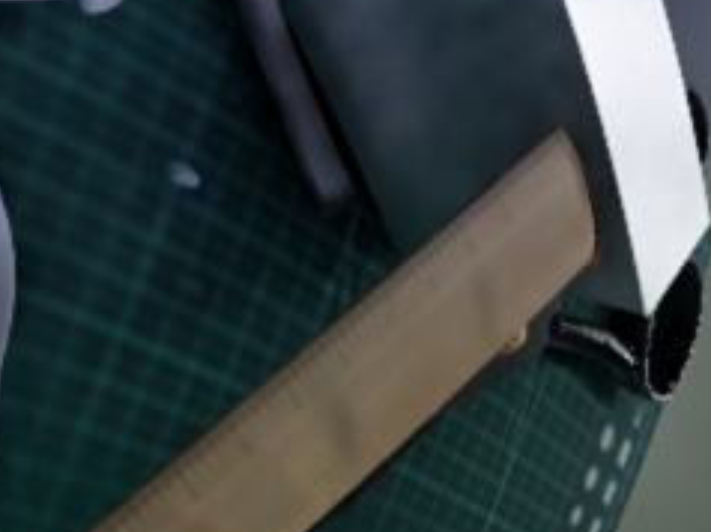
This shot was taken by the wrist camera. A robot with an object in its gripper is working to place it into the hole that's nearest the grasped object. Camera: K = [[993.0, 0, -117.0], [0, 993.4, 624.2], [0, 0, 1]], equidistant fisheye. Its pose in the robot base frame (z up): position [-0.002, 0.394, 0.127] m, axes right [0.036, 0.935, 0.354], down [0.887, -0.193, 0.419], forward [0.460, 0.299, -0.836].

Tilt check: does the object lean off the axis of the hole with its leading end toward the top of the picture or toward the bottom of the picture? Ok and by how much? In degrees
Down, 5 degrees
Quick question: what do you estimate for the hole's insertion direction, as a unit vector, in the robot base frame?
[-0.62, 0.78, 0.00]
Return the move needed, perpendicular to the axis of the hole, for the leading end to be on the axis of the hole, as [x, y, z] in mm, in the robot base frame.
[6.9, 5.5, -7.3]
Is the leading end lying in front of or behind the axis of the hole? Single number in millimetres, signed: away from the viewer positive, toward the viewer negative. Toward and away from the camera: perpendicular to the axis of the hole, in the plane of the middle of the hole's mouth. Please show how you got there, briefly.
Leading end at [581, 195], hole at [583, 199]
Gap along the axis ≈ 10.1 mm
Pushed straight in, it lands at [605, 164]
Its miss has a component of 40.6 px toward the viewer
Scale that way ≈ 3.55 px/mm
Offset = 40.6 / 3.55 = 11.4 mm
Answer: -11.4
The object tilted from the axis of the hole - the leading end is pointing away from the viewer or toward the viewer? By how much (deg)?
0 degrees
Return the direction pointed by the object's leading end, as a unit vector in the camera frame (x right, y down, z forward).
[0.77, -0.64, -0.08]
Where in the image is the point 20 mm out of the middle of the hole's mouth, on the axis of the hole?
[534, 261]
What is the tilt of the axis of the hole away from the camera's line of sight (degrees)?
47 degrees
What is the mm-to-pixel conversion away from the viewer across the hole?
3.4
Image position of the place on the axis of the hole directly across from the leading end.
[559, 229]
